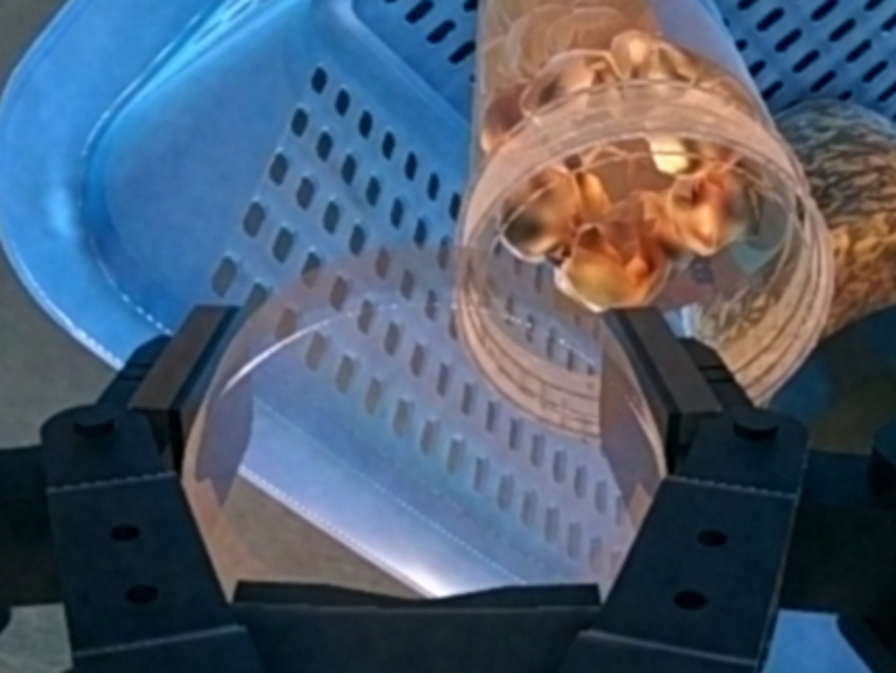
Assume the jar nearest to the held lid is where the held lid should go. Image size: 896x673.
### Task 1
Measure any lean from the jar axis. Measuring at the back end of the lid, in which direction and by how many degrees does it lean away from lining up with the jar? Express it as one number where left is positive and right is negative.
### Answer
-5°

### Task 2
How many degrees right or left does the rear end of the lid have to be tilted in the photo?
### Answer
5° left.

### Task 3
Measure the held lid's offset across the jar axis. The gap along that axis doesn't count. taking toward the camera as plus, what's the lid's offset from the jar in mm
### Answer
-1.4 mm

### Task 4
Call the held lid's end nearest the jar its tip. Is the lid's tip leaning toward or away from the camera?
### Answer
It's leaning away from the camera.

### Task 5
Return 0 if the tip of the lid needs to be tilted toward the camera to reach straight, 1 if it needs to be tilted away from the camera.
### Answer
0
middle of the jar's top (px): [647, 303]
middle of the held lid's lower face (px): [424, 453]
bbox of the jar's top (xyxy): [453, 129, 835, 444]
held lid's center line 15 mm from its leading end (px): [424, 519]
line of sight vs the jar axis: 37 deg
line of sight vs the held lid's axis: 30 deg
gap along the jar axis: 27.1 mm
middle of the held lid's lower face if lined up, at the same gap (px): [669, 434]
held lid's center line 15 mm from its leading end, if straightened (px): [415, 544]
